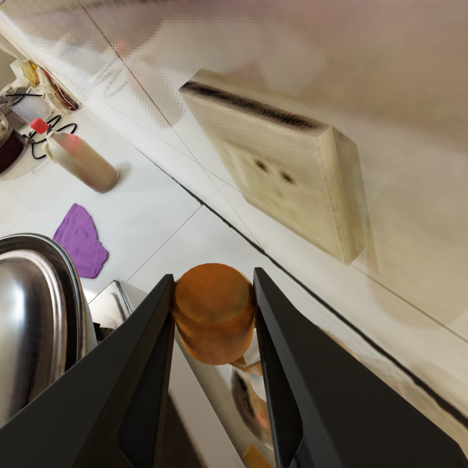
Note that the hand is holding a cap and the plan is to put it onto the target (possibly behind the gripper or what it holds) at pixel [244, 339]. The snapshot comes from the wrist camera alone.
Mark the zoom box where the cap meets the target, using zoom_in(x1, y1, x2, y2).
zoom_in(130, 220, 290, 380)
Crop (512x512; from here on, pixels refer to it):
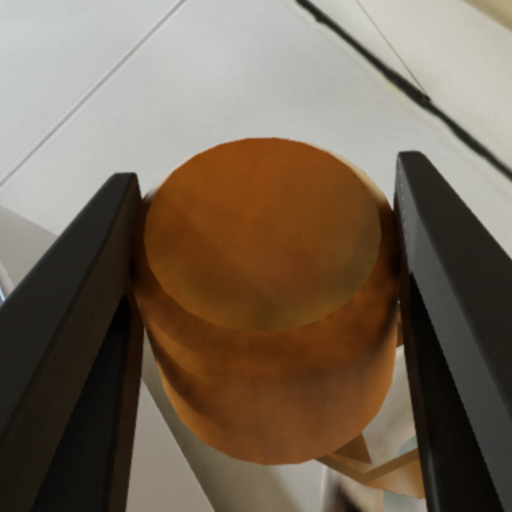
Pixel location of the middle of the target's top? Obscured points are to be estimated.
[365, 382]
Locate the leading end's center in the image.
[277, 345]
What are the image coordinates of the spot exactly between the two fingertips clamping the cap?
[268, 197]
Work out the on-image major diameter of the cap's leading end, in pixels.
237 px
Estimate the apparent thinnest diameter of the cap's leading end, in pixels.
218 px
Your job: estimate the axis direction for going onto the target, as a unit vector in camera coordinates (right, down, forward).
[0.42, 0.49, 0.77]
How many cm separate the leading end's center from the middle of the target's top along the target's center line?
1.96 cm
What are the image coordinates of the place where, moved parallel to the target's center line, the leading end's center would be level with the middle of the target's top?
[334, 372]
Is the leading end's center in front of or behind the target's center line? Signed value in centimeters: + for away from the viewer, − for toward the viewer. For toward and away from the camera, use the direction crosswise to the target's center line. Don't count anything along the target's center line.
+0.56
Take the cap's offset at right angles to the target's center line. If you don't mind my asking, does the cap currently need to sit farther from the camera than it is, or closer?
closer
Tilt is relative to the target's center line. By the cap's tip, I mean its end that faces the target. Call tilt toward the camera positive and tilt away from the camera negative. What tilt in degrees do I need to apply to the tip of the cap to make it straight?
+17.3°
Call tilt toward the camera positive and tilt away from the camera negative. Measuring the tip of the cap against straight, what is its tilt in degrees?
-17.3°
